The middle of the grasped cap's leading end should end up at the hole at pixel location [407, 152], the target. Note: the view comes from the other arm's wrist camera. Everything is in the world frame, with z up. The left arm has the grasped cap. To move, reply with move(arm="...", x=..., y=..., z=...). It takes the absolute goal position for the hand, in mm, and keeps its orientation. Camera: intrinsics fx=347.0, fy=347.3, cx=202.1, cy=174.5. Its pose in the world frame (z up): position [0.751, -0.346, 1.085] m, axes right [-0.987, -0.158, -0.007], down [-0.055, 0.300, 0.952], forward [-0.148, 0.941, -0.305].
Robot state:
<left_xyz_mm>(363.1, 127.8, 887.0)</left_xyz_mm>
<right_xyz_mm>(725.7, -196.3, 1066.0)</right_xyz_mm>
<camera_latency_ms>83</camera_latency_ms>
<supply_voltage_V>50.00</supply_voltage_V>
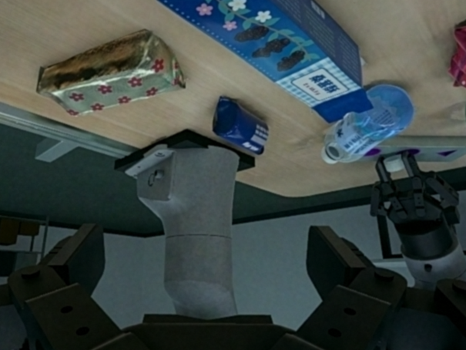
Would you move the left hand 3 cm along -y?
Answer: move(arm="left", x=363.1, y=97.8, z=887.0)
